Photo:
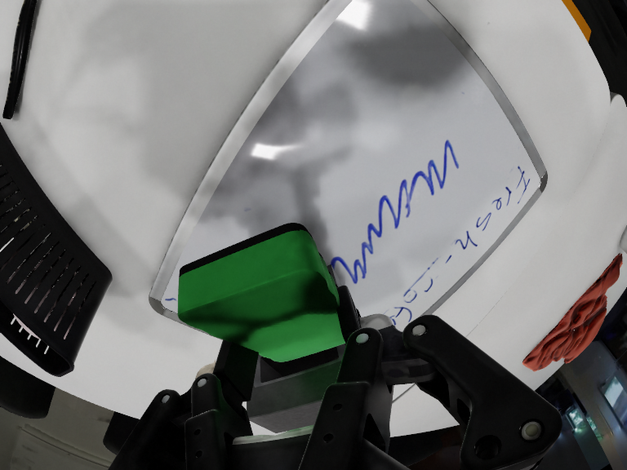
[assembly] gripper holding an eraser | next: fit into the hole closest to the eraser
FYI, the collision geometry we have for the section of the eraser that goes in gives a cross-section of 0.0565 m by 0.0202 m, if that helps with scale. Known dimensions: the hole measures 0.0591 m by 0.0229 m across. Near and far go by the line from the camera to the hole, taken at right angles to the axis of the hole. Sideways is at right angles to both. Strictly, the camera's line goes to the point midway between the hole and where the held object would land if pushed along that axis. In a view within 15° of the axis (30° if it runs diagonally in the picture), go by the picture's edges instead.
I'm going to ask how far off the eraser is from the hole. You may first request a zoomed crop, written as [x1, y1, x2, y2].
[140, 130, 460, 450]
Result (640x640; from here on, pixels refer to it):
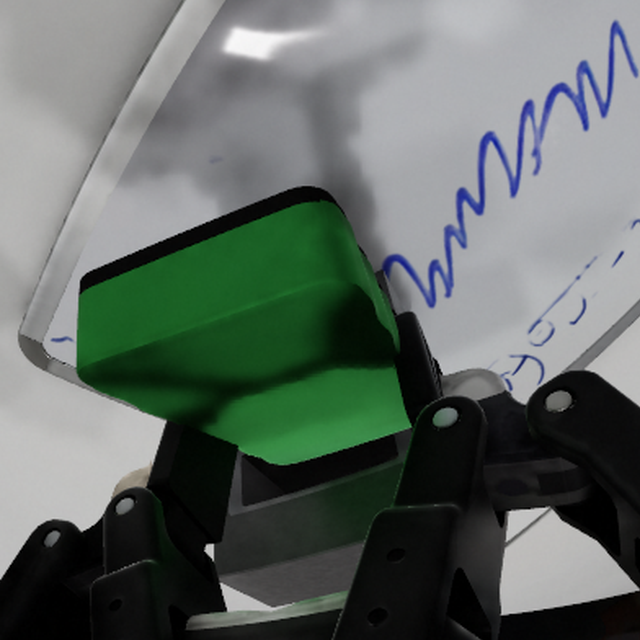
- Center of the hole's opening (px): (313, 457)
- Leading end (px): (352, 417)
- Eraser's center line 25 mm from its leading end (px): (328, 399)
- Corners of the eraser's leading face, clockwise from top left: (278, 411), (414, 365), (432, 420), (290, 465)
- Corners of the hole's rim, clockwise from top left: (240, 455), (387, 403), (399, 457), (241, 507)
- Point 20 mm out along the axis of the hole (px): (285, 429)
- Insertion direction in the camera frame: [0.41, 0.75, 0.52]
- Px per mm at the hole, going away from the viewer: 2.2
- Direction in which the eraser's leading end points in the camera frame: [0.28, 0.54, 0.80]
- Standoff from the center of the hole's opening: 9.9 mm
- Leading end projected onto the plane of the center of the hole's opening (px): (363, 431)
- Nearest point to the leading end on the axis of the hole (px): (300, 444)

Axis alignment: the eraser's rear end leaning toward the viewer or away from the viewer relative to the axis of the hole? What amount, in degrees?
20° toward

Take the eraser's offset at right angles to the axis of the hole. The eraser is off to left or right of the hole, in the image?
Right

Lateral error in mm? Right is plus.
18.9 mm
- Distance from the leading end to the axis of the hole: 19.7 mm
